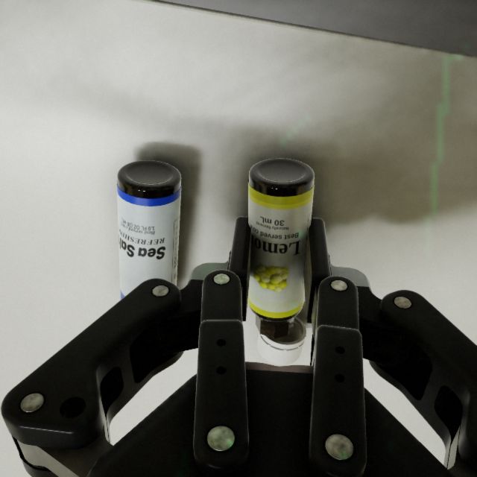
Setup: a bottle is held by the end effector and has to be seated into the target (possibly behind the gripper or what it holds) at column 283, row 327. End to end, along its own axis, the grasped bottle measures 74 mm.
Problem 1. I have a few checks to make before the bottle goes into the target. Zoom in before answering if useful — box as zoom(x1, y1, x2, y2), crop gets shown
zoom(240, 190, 410, 360)
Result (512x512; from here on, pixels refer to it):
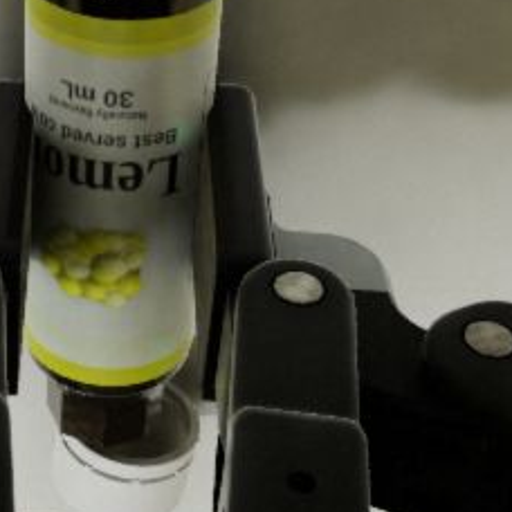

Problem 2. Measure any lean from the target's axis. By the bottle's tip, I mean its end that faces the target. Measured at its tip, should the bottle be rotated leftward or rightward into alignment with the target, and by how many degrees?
Leftward, 7°

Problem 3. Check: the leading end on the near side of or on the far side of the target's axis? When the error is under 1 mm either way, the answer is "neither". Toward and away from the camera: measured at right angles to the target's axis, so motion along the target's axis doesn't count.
near side

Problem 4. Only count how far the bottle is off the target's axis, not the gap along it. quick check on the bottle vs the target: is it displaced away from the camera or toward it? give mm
toward the camera, 2.2 mm

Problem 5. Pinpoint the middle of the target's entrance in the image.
(131, 414)

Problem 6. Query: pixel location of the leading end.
(103, 406)

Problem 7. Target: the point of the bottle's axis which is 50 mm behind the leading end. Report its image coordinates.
(117, 116)

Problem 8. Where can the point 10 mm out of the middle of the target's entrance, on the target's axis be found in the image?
(142, 364)

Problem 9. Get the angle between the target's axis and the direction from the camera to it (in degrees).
47 degrees

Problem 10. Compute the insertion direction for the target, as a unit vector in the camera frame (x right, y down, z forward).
[-0.11, 0.82, 0.56]

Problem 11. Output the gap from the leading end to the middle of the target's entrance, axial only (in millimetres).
2.4 mm

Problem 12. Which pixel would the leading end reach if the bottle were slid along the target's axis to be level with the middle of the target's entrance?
(101, 418)

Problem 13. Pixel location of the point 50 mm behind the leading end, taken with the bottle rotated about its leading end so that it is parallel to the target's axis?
(162, 120)
